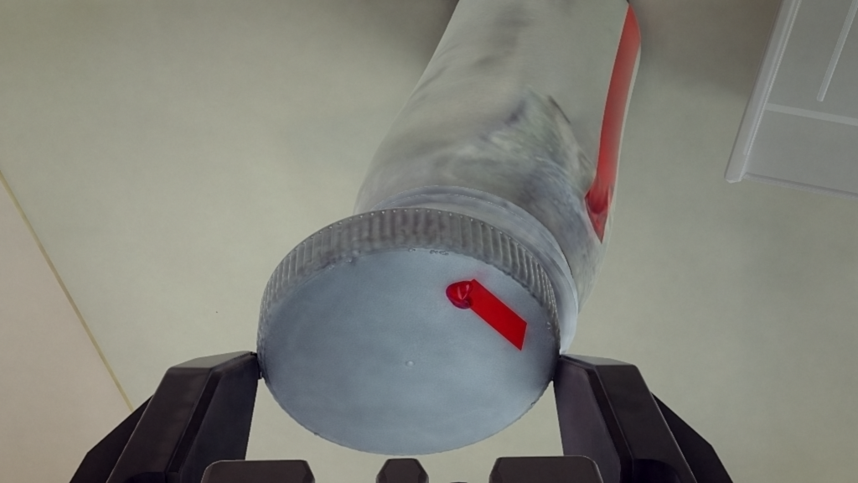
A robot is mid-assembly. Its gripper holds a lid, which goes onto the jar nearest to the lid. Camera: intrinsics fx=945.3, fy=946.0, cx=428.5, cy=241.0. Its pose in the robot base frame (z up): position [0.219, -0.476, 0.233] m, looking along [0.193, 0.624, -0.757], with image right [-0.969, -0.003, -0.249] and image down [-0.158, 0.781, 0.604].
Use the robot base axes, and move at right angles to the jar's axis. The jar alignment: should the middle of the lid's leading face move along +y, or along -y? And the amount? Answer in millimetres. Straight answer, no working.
+y, 5 mm
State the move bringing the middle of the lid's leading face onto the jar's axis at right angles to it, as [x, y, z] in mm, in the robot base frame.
[-5.0, 5.2, 0.0]
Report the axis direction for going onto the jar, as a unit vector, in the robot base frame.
[0.00, 0.00, -1.00]
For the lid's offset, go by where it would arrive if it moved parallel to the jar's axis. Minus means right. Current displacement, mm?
6 mm
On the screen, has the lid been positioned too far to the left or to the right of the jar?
It has been positioned too far to the left.
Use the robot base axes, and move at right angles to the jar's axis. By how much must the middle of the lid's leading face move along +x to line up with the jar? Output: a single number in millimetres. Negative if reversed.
-5
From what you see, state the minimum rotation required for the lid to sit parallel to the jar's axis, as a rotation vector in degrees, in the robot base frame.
[0, 16, 0]
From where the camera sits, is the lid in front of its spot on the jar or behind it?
in front
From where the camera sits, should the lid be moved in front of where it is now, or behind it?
behind
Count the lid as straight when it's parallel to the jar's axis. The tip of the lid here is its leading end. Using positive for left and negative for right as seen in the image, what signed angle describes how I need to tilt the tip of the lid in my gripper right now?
-15.9°
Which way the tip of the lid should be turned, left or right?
It should be turned to the right.
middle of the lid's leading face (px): (408, 323)
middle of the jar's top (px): (450, 309)
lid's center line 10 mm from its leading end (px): (409, 365)
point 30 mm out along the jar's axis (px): (407, 433)
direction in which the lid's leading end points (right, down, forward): [-0.03, -0.62, 0.78]
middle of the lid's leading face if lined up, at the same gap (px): (436, 350)
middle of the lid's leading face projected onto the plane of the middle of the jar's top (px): (424, 283)
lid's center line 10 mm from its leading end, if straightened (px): (392, 364)
